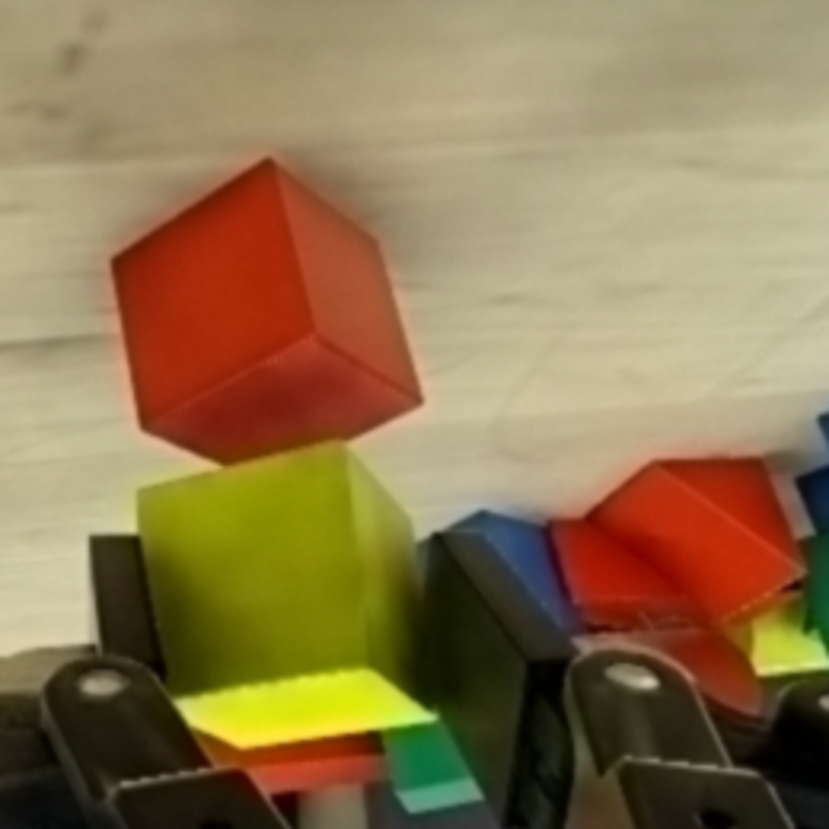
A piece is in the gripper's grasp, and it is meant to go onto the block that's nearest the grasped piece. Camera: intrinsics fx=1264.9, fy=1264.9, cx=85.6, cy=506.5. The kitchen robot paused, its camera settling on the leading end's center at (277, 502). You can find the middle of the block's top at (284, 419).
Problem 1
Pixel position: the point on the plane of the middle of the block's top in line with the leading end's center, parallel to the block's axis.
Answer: (260, 424)

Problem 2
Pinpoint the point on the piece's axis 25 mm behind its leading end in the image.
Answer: (294, 681)

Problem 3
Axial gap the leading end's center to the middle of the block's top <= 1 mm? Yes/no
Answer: no

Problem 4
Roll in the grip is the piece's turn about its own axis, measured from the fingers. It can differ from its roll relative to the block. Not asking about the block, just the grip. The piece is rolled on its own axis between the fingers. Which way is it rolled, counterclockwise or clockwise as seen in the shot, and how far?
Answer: Counterclockwise, 31.1°

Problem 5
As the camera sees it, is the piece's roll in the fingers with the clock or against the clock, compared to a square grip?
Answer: against the clock

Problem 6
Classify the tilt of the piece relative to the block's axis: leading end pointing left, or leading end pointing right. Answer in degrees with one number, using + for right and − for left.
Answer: 6.6

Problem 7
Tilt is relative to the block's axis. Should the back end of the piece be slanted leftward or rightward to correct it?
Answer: It should be slanted rightward.

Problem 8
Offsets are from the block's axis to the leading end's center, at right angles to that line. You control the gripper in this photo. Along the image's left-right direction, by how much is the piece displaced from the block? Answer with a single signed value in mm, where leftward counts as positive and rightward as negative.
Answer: +3.4 mm

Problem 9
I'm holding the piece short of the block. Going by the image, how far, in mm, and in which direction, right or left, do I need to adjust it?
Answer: 3.4 mm, right

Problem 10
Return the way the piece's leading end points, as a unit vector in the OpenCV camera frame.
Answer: [-0.02, -0.92, 0.40]

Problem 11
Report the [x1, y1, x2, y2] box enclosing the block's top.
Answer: [136, 336, 429, 486]

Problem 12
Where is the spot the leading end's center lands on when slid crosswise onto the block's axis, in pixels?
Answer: (302, 497)

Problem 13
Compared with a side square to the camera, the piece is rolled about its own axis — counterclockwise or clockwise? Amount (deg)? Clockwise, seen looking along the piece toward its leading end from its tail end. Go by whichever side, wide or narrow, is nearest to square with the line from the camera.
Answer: counterclockwise, 19.5 degrees

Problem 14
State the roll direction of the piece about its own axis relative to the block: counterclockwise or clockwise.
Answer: clockwise
